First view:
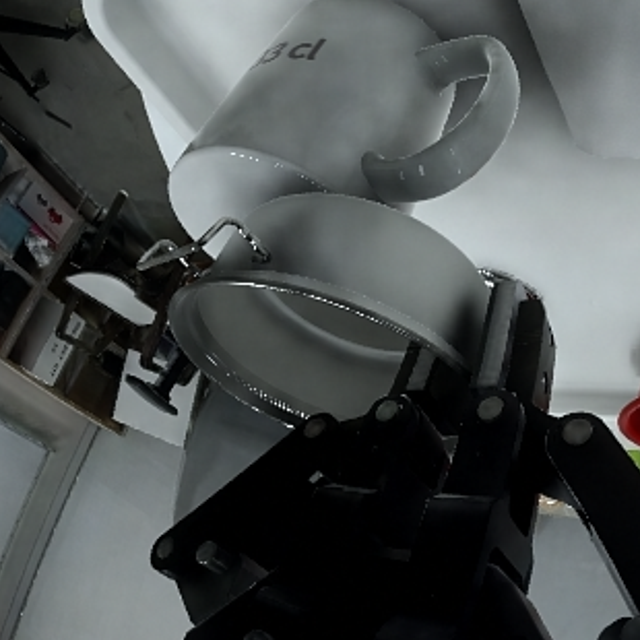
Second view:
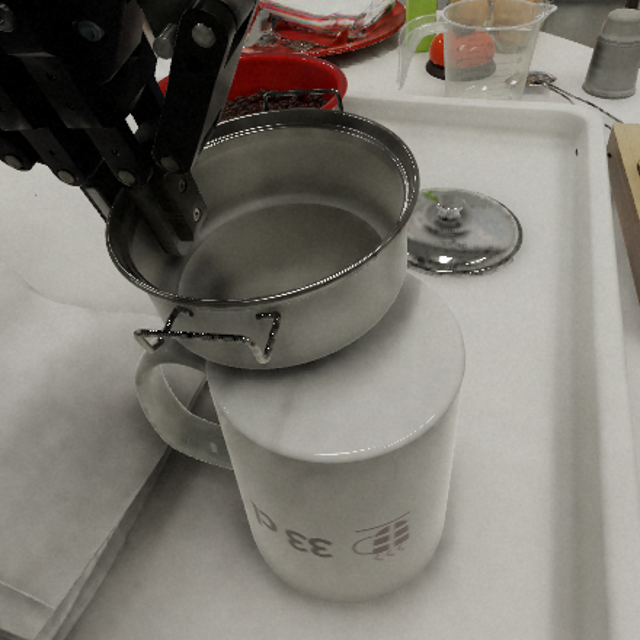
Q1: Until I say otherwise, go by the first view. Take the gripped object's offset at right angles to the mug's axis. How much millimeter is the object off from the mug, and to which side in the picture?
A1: 33.7 mm to the right

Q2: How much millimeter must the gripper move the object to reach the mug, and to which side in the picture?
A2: 33.7 mm to the left

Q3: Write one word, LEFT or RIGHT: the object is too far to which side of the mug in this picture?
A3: RIGHT

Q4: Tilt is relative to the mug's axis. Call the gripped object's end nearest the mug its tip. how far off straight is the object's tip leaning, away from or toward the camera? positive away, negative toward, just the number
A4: +5°

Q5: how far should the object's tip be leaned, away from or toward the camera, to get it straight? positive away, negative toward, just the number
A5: -5°

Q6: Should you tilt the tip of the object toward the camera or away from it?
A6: toward
